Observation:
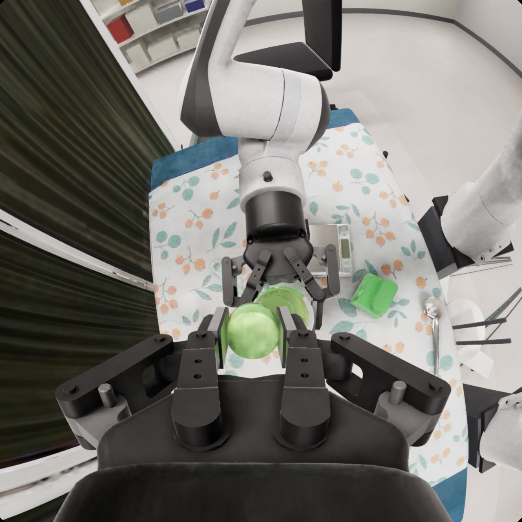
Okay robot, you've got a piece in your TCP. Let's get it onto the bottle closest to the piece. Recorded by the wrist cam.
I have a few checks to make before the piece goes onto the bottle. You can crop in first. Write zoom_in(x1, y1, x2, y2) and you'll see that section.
zoom_in(200, 270, 320, 390)
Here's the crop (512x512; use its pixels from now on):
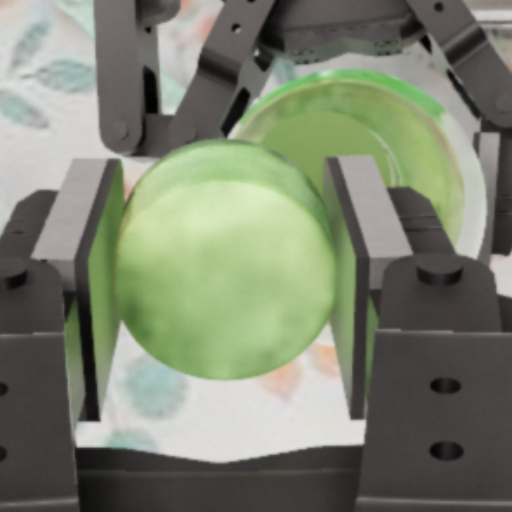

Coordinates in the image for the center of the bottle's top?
(318, 182)

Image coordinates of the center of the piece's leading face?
(224, 238)

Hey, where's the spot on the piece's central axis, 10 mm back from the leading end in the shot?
(224, 265)

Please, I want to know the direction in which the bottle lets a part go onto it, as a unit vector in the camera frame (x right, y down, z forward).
[0.17, 0.29, 0.94]

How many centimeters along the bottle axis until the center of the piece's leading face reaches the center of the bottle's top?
Can't tell exactly from nearly end-on: about 1.80 to 3.80 cm. A side view would help.

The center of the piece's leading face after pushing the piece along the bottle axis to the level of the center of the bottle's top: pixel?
(261, 246)

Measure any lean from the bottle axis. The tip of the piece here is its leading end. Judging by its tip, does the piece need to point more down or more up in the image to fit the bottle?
down

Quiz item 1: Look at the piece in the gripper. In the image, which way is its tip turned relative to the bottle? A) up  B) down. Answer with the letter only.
A

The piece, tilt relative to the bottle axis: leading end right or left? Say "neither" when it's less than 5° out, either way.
left

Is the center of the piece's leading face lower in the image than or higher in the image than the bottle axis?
lower

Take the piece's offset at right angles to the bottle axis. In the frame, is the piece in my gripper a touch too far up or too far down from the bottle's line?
down
